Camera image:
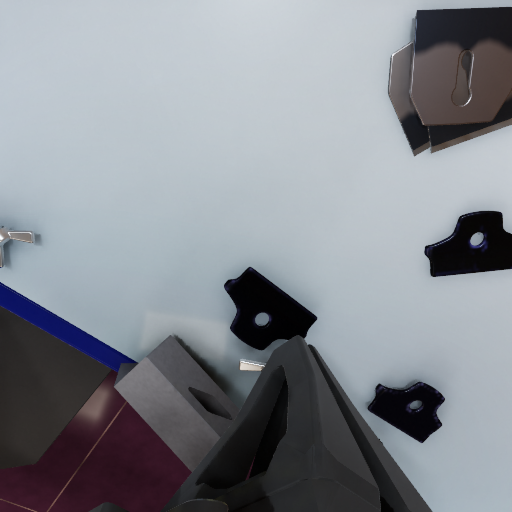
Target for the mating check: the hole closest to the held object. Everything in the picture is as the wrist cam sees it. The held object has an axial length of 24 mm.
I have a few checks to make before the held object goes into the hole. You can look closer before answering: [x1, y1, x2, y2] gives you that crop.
[150, 340, 300, 490]
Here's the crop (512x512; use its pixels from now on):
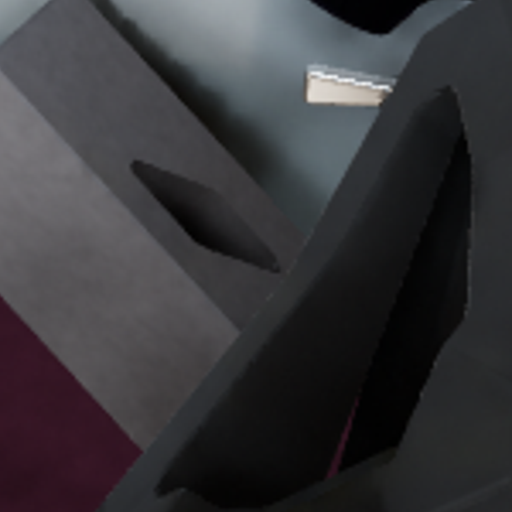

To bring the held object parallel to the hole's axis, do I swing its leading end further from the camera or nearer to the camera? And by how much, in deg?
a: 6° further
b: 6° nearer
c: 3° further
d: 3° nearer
c
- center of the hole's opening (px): (207, 217)
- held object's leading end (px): (361, 143)
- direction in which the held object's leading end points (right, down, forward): [-0.68, 0.59, 0.42]
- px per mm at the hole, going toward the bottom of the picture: 7.9
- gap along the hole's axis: 28 mm
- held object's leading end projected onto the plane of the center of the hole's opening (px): (223, 243)
